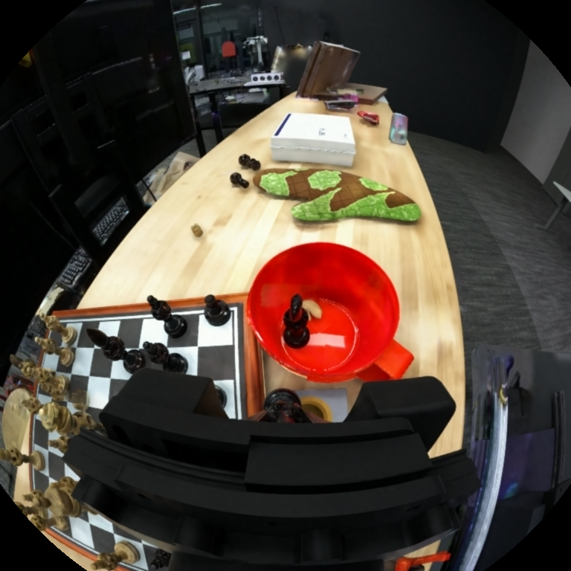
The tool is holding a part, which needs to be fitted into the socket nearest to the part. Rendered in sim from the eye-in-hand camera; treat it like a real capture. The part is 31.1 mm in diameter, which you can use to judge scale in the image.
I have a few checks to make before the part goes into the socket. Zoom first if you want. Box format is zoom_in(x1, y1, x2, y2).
zoom_in(210, 340, 370, 500)
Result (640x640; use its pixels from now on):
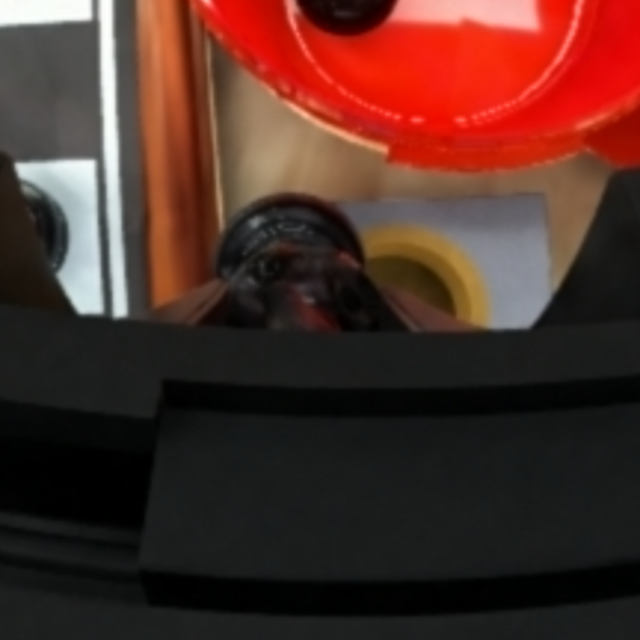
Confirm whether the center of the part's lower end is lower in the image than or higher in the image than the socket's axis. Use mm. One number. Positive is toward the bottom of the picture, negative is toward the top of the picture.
-10.4
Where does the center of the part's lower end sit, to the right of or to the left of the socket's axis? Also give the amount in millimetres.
21.8 mm left
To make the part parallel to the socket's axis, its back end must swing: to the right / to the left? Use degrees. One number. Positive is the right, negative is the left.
-4
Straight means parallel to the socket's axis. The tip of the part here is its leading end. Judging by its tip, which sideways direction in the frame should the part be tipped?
Right
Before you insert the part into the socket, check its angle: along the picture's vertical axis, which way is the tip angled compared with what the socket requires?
Up
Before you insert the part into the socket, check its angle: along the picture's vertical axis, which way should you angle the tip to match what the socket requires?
Down
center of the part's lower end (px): (290, 265)
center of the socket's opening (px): (395, 314)
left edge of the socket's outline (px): (319, 316)
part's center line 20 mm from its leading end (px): (293, 285)
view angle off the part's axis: 12°
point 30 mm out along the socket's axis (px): (406, 305)
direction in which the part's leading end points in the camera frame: [-0.05, 0.30, 0.95]
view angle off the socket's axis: 5°
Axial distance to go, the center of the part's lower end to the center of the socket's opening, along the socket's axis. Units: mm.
Hard to tell when looking along the axis: roughly 0 to 22 mm. A look from the side would settle it.
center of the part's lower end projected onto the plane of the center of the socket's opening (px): (291, 269)
